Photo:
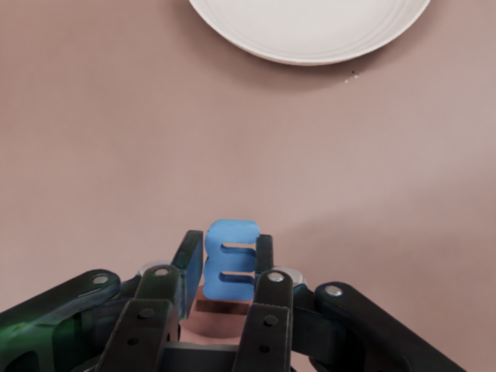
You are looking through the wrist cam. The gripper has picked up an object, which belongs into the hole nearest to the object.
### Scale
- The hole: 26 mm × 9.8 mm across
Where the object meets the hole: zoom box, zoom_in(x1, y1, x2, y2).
zoom_in(150, 170, 310, 330)
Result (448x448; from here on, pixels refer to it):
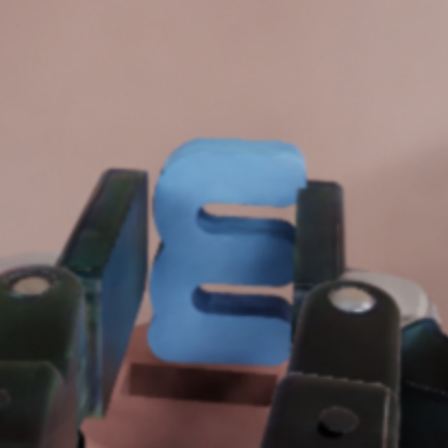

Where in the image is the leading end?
(220, 353)

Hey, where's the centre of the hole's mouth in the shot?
(200, 384)

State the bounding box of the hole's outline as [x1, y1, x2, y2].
[119, 362, 277, 407]

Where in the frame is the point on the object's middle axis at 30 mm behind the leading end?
(231, 184)

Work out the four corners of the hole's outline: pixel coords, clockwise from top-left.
(129, 362), (277, 374), (275, 407), (119, 394)

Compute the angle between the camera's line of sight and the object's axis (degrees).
61 degrees

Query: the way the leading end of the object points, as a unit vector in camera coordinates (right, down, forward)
[-0.07, 0.98, 0.21]

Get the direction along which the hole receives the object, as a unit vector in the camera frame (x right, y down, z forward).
[-0.06, 0.97, 0.23]

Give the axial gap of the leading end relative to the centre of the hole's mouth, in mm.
7 mm

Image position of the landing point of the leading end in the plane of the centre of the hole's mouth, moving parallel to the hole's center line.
(217, 390)

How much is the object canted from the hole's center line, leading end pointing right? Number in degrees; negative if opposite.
0

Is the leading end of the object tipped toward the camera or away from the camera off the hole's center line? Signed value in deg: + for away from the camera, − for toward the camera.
-1

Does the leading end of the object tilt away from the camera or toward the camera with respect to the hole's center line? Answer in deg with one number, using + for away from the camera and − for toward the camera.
-1

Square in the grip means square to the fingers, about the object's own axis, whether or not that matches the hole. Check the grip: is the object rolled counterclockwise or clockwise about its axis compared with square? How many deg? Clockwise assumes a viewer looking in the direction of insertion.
counterclockwise, 1 degree
